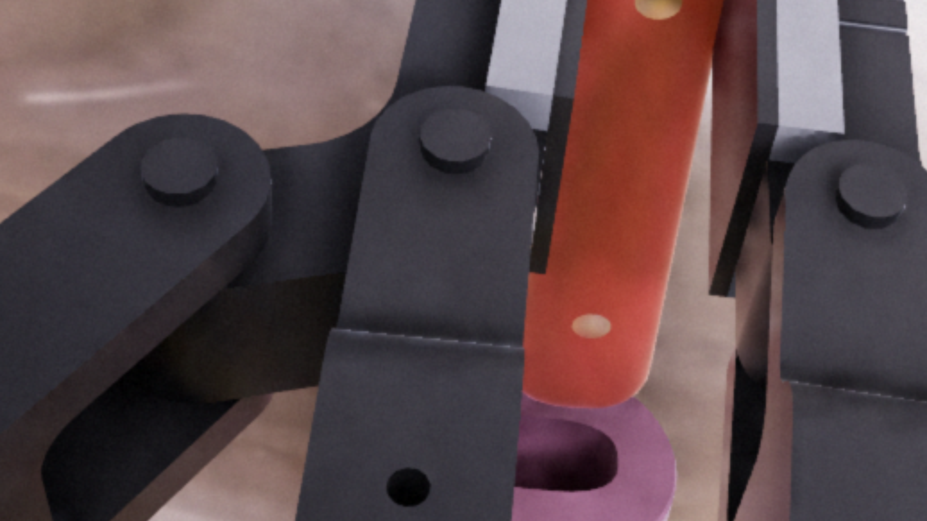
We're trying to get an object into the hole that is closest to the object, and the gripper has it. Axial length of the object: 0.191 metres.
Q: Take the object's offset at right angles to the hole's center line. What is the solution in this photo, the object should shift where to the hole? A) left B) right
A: A
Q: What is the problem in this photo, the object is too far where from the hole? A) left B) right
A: B
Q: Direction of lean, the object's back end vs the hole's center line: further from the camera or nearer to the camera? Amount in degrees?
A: 11° nearer
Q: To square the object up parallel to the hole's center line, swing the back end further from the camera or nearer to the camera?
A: further
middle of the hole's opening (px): [541, 452]
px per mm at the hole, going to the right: 8.2
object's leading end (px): [571, 388]
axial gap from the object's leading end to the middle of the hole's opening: 6.4 mm
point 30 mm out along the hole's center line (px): [579, 262]
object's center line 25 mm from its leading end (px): [599, 256]
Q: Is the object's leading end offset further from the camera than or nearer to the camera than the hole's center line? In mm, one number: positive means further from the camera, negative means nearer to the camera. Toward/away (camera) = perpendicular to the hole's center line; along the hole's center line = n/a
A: 5.3
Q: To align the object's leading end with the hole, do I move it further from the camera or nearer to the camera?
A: nearer
